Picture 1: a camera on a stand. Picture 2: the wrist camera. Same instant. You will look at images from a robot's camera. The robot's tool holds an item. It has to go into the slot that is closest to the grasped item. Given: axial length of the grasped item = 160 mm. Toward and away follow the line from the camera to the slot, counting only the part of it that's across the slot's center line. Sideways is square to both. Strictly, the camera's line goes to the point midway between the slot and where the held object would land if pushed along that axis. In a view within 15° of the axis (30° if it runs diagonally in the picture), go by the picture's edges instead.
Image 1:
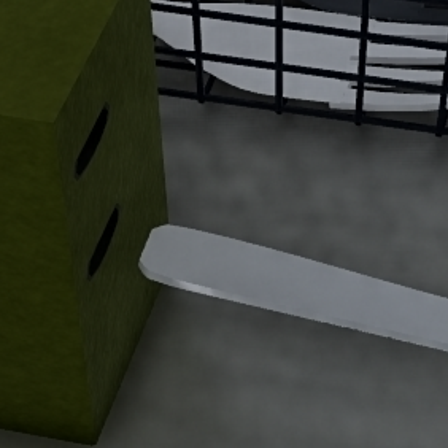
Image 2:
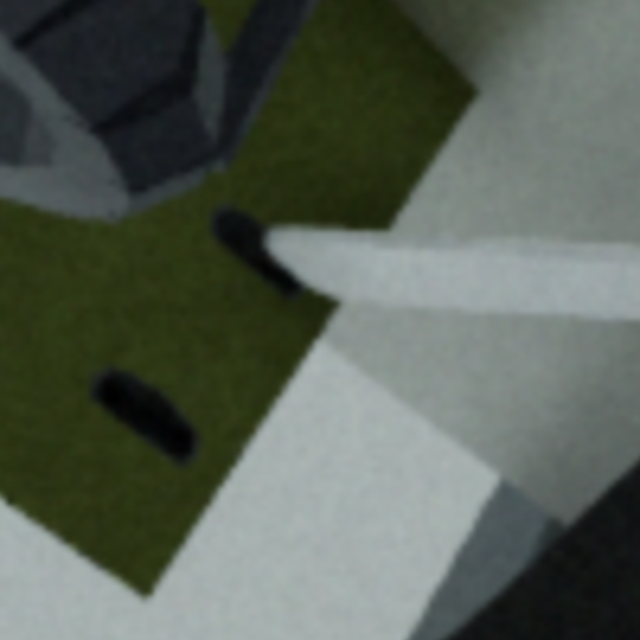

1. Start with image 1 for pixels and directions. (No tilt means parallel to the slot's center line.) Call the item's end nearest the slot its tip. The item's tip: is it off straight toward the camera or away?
Toward, by 4.1°.

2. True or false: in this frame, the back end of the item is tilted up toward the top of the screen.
False

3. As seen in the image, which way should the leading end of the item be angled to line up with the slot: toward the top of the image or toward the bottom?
bottom
